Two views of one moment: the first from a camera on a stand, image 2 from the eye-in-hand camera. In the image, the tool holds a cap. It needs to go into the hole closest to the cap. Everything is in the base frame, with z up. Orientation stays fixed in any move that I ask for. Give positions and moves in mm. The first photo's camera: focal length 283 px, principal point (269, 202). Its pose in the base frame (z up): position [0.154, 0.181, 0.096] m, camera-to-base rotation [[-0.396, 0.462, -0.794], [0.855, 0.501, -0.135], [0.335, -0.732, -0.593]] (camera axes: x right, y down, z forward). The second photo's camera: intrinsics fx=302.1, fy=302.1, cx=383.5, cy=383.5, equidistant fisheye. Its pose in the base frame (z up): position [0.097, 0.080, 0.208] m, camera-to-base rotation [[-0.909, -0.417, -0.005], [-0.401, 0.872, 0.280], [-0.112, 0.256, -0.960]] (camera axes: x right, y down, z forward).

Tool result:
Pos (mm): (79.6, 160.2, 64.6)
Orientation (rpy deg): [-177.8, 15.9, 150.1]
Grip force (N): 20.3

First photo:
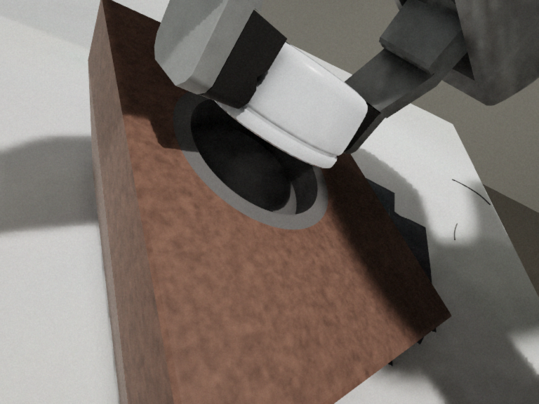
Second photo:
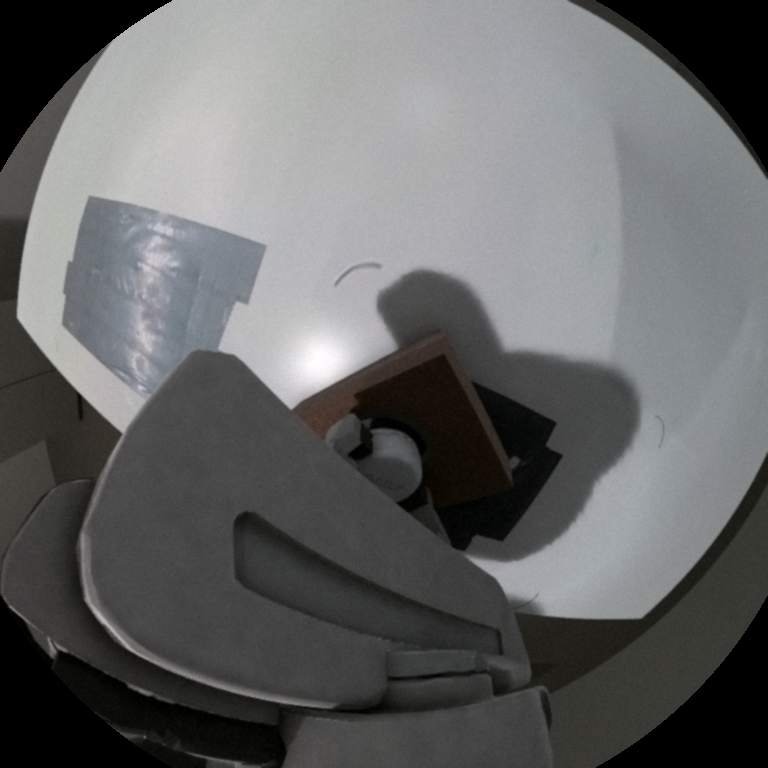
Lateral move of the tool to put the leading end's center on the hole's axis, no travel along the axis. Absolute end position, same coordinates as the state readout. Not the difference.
(78.1, 161.9, 64.1)

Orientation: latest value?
[-177.8, 15.9, 150.1]

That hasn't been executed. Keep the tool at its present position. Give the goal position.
(79.6, 160.2, 64.6)
